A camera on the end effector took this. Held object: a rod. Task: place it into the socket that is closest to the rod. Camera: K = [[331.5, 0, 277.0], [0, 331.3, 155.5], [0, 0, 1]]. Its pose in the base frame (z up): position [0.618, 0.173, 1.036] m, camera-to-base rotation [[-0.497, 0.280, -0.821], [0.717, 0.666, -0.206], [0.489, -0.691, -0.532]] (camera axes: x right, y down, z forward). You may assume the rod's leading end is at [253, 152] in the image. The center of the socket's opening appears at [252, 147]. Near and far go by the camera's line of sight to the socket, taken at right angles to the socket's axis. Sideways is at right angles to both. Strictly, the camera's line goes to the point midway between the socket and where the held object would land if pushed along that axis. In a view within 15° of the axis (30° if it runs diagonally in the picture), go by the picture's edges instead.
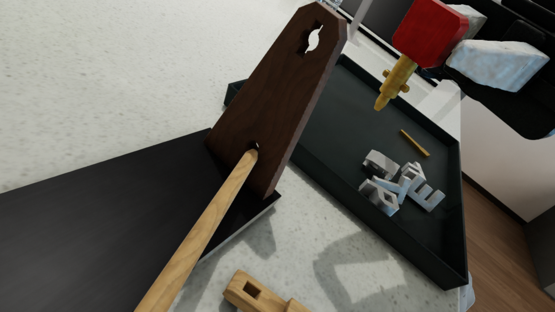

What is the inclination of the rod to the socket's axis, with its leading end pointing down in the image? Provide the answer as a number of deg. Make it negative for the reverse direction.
-14
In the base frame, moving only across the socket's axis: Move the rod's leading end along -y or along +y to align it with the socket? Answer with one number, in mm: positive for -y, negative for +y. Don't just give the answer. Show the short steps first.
Move down in the image ≈ -3.1 mm, along [0.00, 0.90, -0.44]
Move farther from the camera ≈ 2.3 mm, along [0.00, -0.44, -0.90]
y: -3.1 × 0.9 + 2.3 × -0.44 = -3.8 mm
Final answer: 3.8
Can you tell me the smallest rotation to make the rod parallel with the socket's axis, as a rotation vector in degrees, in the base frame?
[0, 6, -19]
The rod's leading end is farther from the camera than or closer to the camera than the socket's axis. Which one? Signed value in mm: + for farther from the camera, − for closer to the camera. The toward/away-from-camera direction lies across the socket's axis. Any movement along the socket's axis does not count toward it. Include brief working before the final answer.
Leading end at [253, 152], socket at [252, 147]
Gap along the axis ≈ 3.9 mm
Pushed straight in, it lands at [257, 150]
Its miss has a component of 3.1 px closer to the camera
Scale that way ≈ 1.32 px/mm
Offset = 3.1 / 1.32 = 2.3 mm
Final answer: -2.3
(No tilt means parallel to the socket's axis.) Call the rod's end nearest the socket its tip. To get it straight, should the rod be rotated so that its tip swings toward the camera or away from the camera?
Toward the camera
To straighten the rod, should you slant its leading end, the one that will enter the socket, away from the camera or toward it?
toward
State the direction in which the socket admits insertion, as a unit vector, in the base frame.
[-1.00, 0.00, 0.00]
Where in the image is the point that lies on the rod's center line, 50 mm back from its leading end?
[225, 196]
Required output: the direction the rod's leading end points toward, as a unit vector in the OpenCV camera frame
[0.19, -0.40, 0.89]
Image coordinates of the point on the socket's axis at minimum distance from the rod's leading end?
[248, 149]
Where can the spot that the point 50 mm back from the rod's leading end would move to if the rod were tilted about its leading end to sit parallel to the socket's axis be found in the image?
[193, 182]
